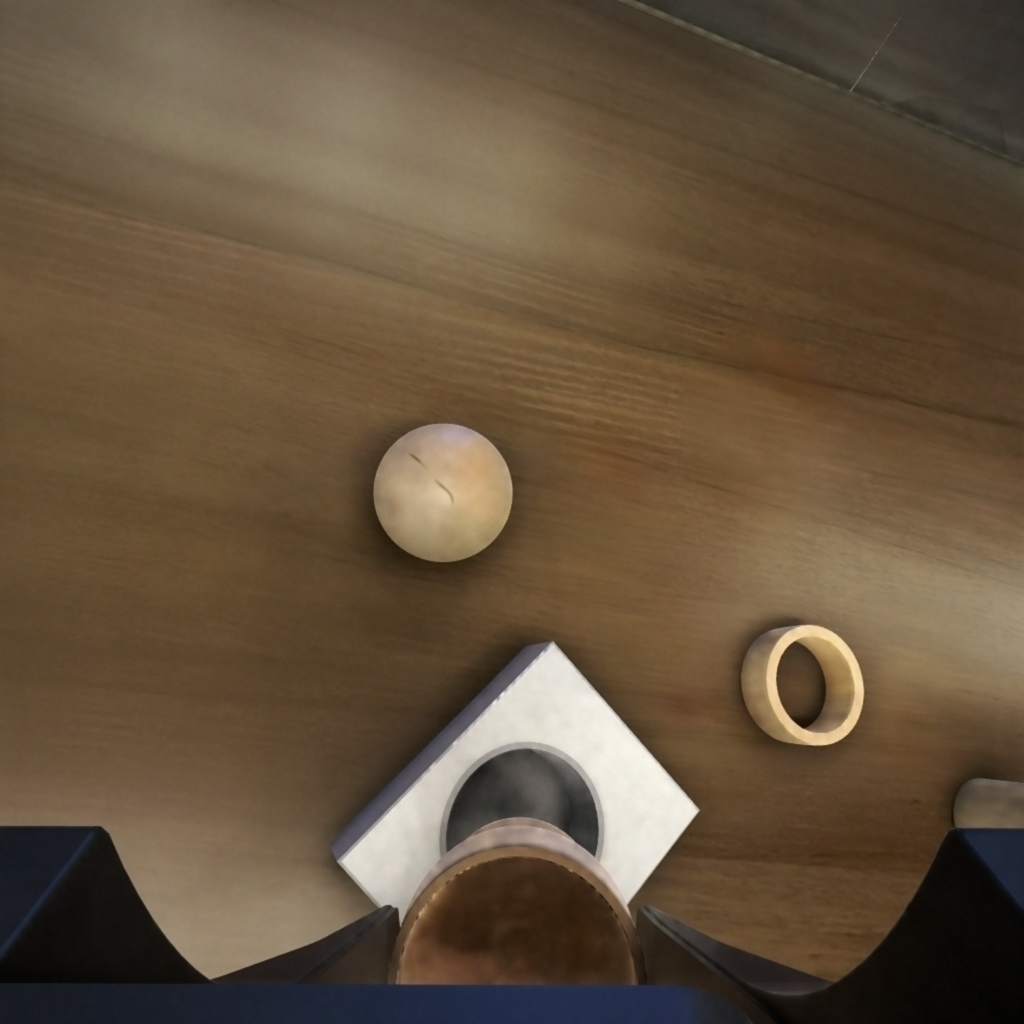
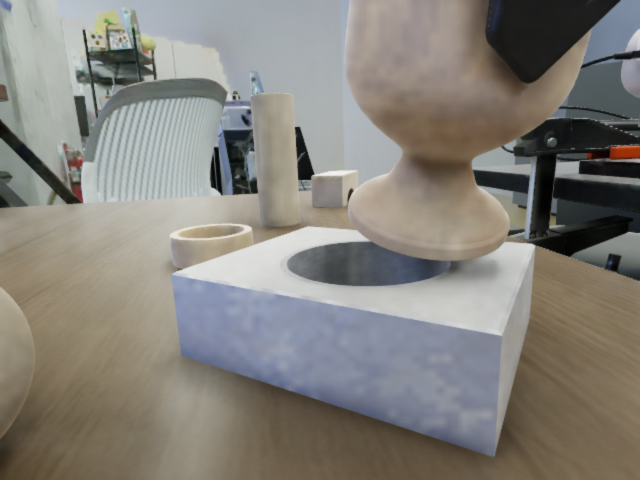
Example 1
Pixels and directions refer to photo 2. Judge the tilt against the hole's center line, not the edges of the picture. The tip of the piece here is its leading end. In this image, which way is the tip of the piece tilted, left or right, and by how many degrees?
Left, 7.1 degrees
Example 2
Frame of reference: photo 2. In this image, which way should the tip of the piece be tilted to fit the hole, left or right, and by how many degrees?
Right, 7.1 degrees
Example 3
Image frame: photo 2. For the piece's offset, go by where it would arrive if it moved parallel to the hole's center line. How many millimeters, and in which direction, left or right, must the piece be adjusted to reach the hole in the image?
15.6 mm, left
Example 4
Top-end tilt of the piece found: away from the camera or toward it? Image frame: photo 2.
The top end is tilted 17.8° toward the camera.
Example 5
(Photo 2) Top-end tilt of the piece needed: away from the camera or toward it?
The top end needs tilting 17.8° away from the camera.
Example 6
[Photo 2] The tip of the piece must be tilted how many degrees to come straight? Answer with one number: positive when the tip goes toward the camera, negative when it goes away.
+17.8°
